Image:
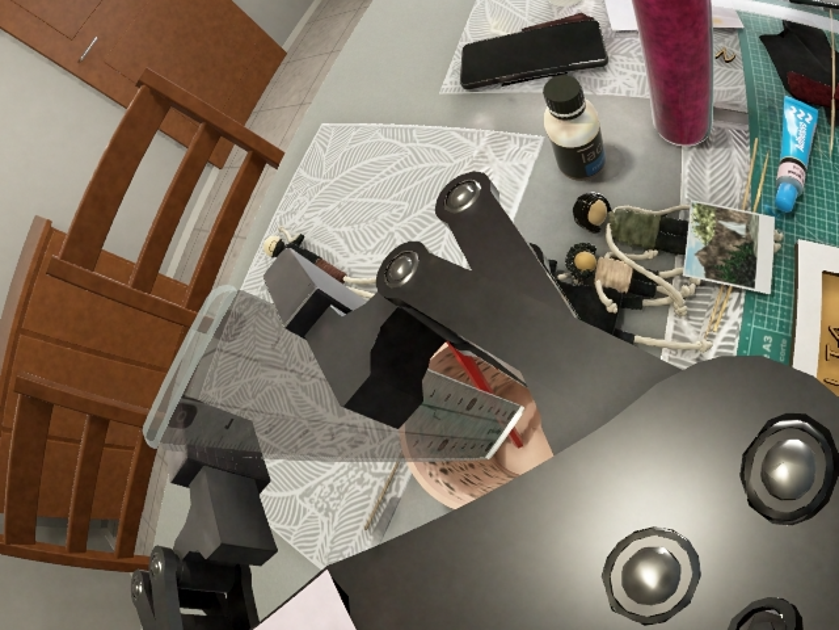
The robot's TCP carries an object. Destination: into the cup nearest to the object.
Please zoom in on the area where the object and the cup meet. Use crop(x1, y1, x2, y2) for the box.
crop(320, 190, 760, 630)
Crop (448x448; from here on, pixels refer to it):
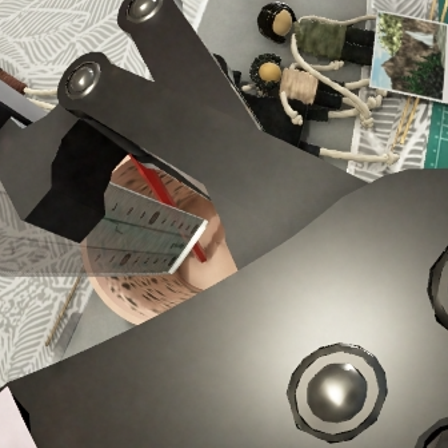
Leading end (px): (190, 247)
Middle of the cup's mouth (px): (165, 234)
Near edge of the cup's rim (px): (255, 243)
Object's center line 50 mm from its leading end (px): (151, 242)
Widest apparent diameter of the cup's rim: 178 px
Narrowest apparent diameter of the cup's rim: 167 px
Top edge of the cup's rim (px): (176, 146)
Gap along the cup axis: 2 mm
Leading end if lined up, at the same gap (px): (164, 234)
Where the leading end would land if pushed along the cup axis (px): (191, 247)

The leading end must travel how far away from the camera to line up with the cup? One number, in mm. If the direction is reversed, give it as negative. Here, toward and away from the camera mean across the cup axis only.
13

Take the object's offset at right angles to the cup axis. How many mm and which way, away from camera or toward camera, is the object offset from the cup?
13 mm toward the camera.

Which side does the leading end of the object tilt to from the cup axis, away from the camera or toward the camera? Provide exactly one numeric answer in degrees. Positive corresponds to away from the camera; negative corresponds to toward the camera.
-1
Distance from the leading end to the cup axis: 14 mm
